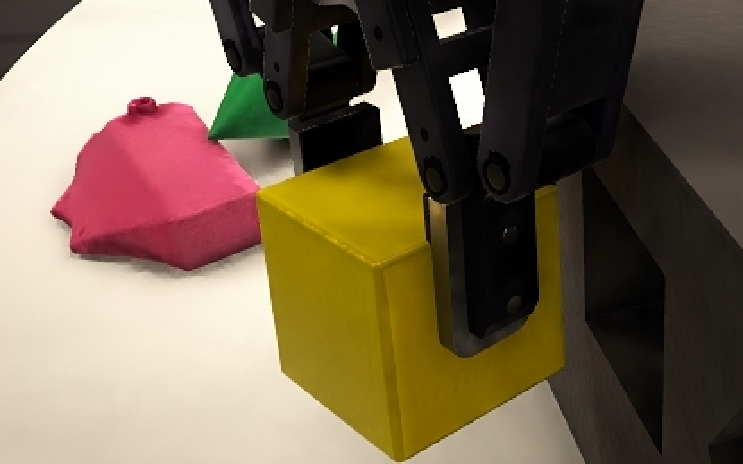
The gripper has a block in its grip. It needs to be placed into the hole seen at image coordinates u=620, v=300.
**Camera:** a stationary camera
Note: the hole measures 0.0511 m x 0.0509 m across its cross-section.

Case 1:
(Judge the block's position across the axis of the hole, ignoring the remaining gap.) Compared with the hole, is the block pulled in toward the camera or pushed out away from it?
Pushed out
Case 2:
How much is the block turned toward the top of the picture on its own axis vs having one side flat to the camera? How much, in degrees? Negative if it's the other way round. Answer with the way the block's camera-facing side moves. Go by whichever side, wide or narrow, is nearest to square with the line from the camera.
-35.2
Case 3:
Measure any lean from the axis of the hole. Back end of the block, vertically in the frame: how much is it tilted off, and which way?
11.5°, down
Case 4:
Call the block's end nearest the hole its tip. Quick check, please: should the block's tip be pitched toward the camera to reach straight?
Yes
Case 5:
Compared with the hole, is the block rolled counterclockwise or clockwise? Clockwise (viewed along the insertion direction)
Counterclockwise
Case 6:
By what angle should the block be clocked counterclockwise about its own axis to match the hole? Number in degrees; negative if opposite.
-6.2
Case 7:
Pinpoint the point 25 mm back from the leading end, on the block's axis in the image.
(414, 282)
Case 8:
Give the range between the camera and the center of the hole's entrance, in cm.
26.1 cm
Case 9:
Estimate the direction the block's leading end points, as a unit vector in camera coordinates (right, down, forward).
[0.76, -0.28, 0.59]
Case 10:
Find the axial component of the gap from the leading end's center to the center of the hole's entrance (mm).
21.8
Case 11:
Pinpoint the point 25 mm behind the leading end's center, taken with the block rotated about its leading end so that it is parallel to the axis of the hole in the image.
(396, 265)
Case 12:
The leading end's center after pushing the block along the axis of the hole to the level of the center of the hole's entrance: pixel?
(580, 227)
